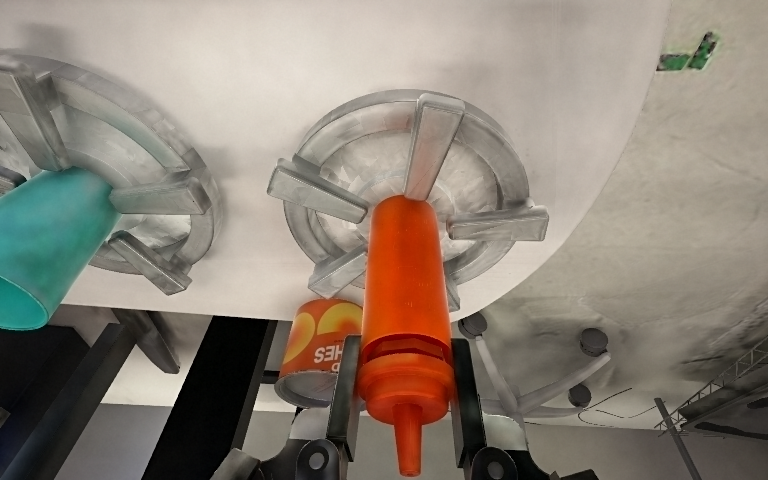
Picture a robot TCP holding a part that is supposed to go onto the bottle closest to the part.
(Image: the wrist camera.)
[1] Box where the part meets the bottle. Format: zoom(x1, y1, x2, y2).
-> zoom(290, 290, 480, 480)
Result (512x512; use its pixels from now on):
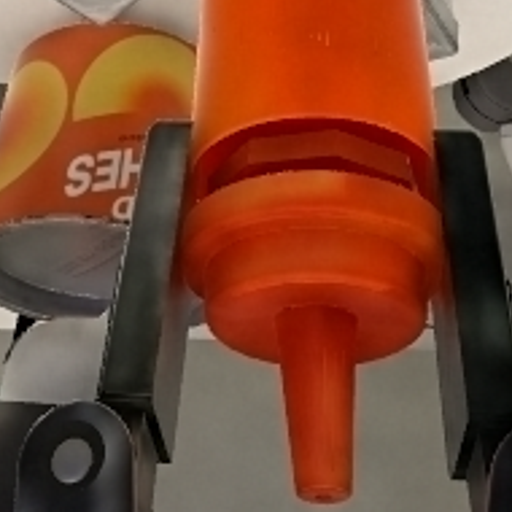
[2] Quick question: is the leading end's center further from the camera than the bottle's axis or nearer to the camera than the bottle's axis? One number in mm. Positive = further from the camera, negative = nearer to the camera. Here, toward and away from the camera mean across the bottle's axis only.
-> 0.3
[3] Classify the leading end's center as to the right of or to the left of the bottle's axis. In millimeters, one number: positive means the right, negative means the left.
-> -0.1
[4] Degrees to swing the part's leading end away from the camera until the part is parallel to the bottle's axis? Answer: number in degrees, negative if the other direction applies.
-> 0.6
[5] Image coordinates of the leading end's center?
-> (313, 234)
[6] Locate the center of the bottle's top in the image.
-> (314, 211)
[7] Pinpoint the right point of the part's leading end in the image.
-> (446, 237)
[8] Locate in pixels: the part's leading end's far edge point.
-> (314, 289)
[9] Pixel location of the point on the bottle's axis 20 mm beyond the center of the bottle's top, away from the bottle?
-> (315, 367)
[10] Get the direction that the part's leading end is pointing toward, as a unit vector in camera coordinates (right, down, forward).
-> [0.04, -0.69, 0.72]
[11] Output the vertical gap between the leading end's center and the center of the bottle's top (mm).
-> 3.1 mm
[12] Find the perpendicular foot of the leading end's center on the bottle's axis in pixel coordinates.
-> (314, 233)
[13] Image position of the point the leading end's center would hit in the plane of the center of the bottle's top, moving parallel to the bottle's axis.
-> (313, 212)
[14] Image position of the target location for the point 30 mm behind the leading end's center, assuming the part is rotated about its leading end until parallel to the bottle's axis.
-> (315, 493)
